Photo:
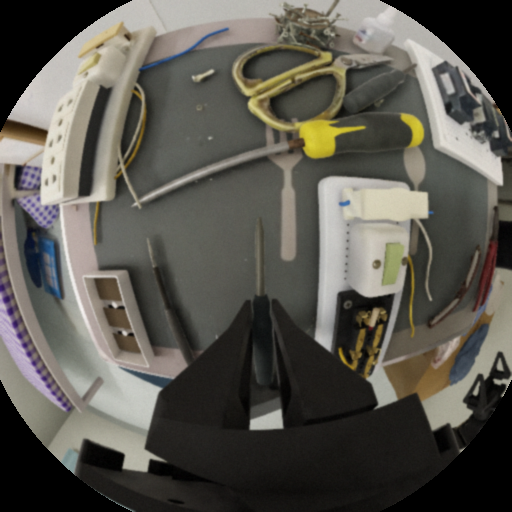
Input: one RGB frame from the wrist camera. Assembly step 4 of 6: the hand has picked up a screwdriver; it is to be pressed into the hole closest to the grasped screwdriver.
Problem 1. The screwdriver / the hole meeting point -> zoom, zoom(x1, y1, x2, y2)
zoom(230, 320, 330, 420)
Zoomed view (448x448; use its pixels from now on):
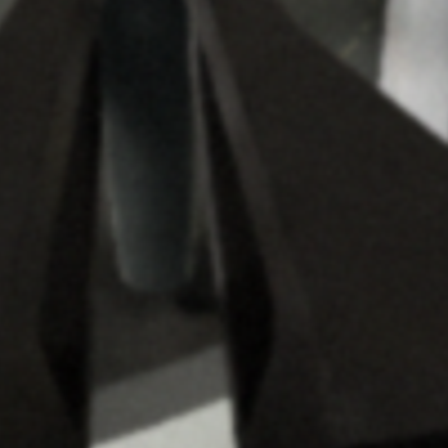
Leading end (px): (156, 278)
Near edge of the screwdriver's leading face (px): (156, 299)
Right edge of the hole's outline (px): (248, 278)
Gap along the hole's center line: 1 mm
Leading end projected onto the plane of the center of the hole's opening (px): (156, 281)
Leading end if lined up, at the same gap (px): (202, 276)
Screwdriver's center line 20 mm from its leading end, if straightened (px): (153, 192)
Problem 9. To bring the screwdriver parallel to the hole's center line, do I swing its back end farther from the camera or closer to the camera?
Closer
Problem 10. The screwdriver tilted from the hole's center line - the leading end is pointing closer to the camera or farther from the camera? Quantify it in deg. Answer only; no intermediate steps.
9° closer
